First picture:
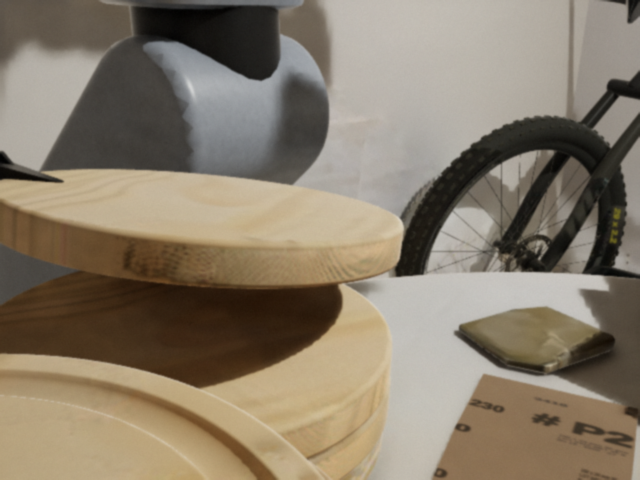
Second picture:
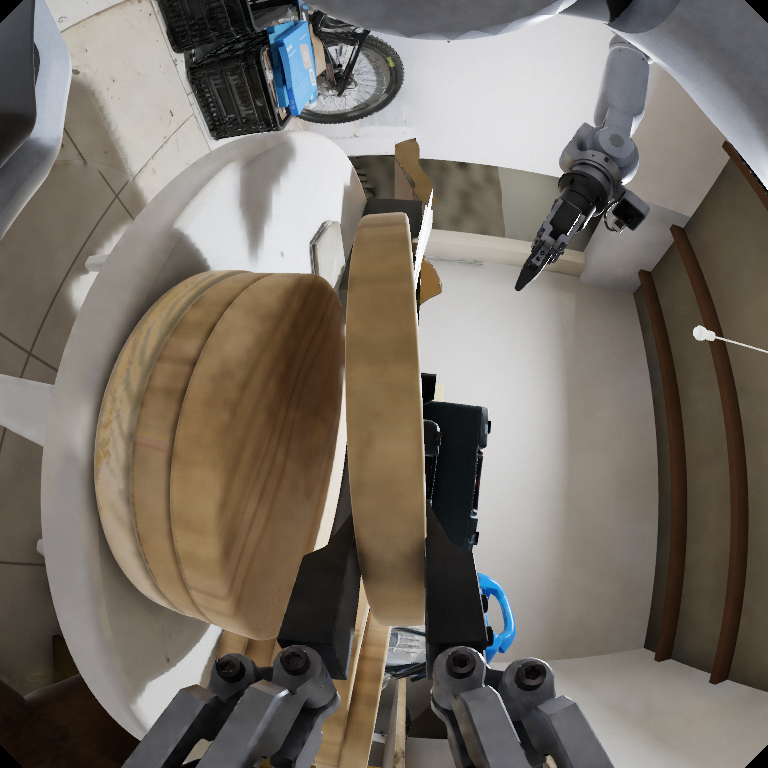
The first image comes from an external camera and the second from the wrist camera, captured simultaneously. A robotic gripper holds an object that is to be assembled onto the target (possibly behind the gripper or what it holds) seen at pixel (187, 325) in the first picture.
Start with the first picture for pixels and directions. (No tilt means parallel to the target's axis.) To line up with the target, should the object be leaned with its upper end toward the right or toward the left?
Its upper end should be leaned toward the left.
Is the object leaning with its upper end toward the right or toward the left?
Its upper end is leaning toward the right.
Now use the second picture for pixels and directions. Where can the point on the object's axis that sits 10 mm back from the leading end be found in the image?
x=400, y=419
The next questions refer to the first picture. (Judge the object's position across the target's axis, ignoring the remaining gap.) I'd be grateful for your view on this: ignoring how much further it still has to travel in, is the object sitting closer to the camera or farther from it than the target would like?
farther
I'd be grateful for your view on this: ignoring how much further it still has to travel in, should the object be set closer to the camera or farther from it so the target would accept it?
closer
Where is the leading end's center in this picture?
x=202, y=234
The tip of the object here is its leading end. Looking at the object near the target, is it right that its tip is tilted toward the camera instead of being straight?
Yes
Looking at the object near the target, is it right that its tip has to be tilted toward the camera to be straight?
No
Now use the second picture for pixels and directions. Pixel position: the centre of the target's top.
x=311, y=461
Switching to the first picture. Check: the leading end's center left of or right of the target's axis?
Right
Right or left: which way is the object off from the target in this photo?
It's off to the right.
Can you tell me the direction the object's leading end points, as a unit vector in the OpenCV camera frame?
[-0.11, 0.97, 0.19]
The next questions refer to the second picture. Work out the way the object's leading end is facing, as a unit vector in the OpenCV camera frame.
[-1.00, 0.05, 0.08]
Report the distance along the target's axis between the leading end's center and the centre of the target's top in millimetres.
38.1 mm
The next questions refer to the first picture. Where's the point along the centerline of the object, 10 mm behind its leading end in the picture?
x=204, y=216
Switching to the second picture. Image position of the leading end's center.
x=381, y=420
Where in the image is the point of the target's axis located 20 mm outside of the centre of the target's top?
x=345, y=466
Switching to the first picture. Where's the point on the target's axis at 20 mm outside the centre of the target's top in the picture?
x=186, y=288
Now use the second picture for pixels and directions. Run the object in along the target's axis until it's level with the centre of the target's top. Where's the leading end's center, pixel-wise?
x=312, y=411
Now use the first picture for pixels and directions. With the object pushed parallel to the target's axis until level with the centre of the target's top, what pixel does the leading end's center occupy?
x=203, y=301
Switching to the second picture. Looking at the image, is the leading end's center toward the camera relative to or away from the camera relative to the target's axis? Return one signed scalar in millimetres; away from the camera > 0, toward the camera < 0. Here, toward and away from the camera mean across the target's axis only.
-10.7
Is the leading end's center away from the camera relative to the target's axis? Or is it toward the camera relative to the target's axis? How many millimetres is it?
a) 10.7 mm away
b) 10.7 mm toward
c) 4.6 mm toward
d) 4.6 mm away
b
